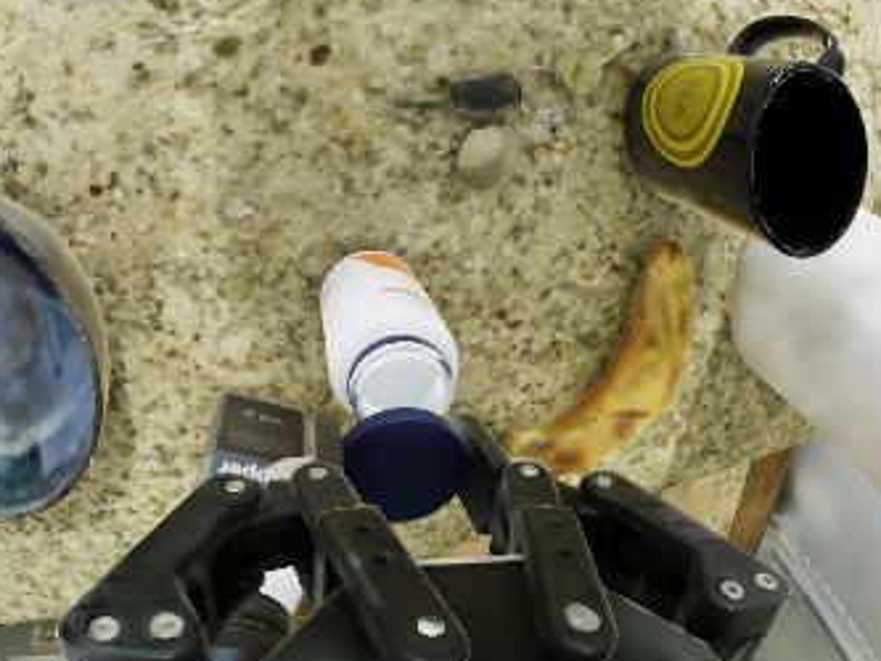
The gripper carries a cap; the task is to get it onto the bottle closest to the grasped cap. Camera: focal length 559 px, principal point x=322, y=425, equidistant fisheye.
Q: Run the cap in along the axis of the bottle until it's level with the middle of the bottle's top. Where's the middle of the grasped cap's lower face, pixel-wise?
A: x=383, y=399

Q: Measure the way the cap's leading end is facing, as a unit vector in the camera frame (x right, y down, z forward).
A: [-0.04, -0.57, 0.82]

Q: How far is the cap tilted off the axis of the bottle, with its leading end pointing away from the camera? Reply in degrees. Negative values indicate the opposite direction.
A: -1

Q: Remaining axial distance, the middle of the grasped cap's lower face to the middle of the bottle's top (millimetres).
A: 35.2 mm

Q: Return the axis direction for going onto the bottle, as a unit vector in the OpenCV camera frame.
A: [-0.04, -0.55, 0.83]

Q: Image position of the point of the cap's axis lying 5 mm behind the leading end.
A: x=401, y=472

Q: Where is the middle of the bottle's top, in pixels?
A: x=404, y=399

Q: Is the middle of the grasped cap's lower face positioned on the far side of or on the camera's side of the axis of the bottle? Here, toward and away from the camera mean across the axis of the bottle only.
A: camera's side

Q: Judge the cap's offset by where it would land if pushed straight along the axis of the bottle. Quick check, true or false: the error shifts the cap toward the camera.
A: True

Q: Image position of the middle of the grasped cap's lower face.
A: x=399, y=461
